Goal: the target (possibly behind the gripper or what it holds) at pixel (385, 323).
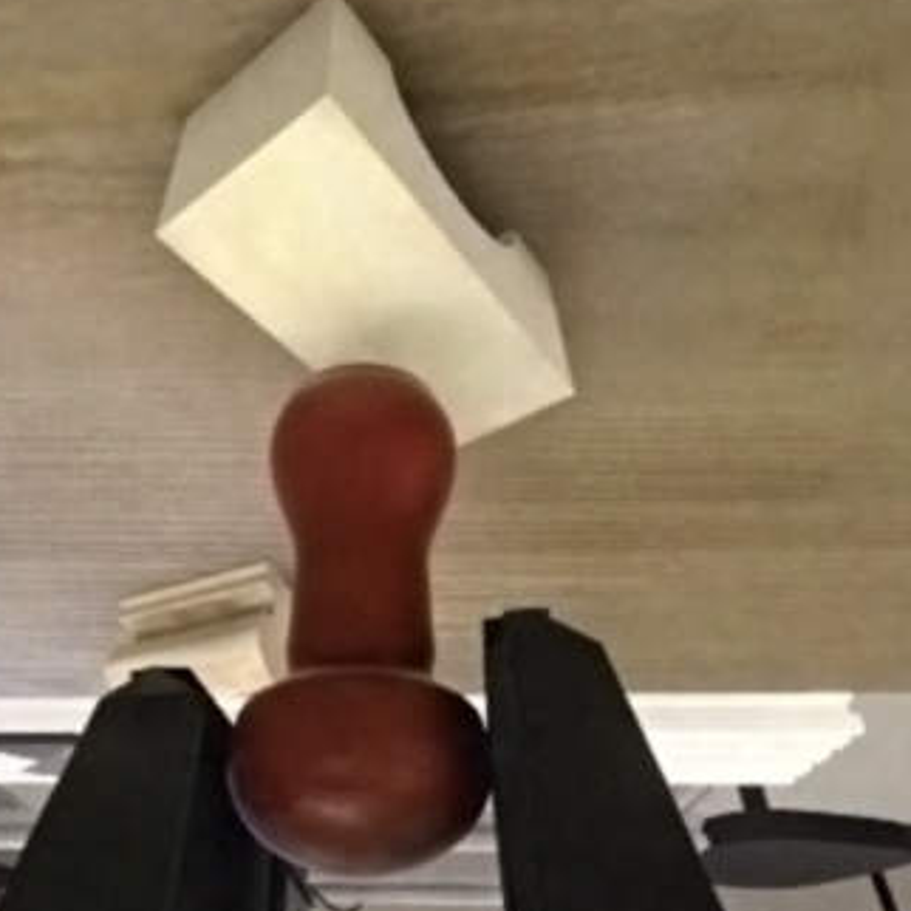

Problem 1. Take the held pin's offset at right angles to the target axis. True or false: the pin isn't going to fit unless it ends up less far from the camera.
True

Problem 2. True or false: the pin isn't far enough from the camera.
False

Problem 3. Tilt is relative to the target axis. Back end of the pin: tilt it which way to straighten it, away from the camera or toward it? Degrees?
Toward the camera, 3.3°

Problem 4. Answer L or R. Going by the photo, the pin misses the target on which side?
L

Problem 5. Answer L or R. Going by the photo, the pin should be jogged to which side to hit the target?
R
